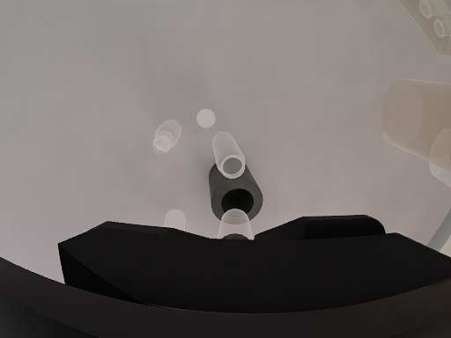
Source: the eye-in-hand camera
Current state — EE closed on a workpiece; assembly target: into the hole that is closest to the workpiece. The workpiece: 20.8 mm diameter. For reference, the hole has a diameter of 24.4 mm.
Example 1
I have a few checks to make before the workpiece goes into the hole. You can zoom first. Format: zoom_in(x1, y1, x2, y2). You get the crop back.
zoom_in(180, 160, 320, 300)
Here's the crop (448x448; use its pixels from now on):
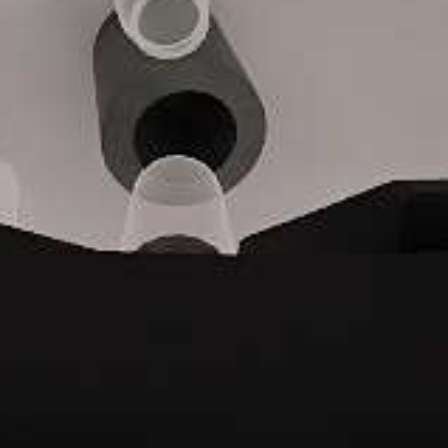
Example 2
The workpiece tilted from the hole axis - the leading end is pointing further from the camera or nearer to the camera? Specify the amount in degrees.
Further, 21°
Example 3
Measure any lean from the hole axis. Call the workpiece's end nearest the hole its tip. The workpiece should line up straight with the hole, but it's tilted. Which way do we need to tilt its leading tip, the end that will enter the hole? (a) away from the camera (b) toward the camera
b
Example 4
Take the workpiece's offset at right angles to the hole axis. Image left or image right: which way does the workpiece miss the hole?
Image left
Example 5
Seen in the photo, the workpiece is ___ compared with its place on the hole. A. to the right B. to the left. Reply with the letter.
B
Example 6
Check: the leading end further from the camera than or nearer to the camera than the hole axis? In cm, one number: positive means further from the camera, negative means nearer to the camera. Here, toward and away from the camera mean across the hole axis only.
+1.31
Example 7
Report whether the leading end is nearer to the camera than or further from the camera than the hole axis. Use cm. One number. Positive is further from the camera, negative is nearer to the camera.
+1.31
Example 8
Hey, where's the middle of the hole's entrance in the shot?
x=185, y=138
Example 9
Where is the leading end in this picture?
x=177, y=197
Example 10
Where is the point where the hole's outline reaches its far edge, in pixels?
x=197, y=180
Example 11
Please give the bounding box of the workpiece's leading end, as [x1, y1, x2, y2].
[133, 155, 221, 239]
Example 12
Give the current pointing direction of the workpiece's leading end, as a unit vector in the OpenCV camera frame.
[0.04, -0.03, 1.00]
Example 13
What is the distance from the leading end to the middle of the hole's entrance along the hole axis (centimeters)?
0.35 cm
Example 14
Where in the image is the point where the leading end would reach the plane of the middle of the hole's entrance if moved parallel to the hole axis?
x=175, y=189
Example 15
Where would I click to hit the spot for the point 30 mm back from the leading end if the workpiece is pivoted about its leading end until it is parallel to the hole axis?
x=198, y=279
